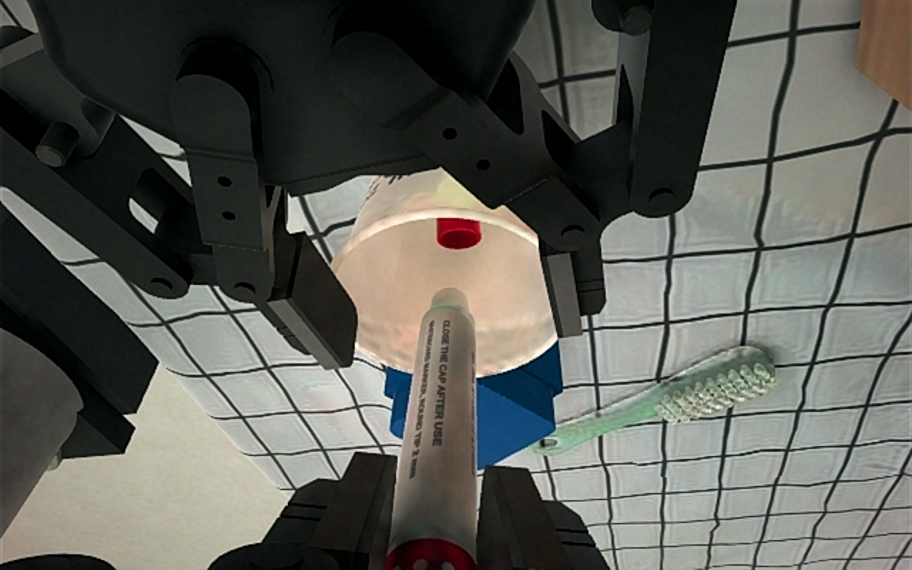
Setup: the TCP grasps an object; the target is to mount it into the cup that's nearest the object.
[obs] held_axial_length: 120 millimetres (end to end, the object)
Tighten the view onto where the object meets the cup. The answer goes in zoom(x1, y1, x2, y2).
zoom(210, 10, 720, 520)
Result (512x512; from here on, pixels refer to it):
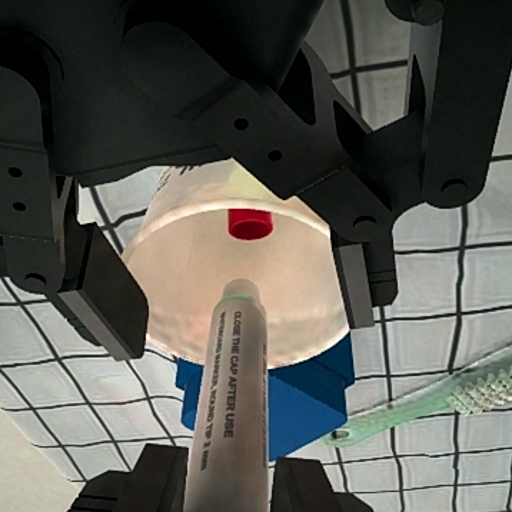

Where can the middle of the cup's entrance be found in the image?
[240, 298]

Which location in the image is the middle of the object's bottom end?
[241, 295]

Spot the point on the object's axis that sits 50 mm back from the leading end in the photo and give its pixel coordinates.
[233, 397]

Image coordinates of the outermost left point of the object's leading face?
[221, 293]

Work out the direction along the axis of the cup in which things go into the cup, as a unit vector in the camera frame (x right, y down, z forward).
[0.03, -0.72, 0.70]

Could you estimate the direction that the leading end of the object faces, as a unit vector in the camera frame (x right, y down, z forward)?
[0.03, -0.43, 0.90]

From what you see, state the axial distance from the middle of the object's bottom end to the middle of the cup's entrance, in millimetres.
3.1 mm

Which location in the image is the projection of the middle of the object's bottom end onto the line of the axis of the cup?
[240, 305]

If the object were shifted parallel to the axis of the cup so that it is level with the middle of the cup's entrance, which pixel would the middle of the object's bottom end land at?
[241, 287]

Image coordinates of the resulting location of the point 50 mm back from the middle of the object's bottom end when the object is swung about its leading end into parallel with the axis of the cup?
[232, 449]

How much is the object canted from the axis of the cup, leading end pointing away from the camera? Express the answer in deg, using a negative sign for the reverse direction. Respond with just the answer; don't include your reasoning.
20

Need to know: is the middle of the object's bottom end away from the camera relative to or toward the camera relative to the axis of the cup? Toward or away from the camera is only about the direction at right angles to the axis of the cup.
toward
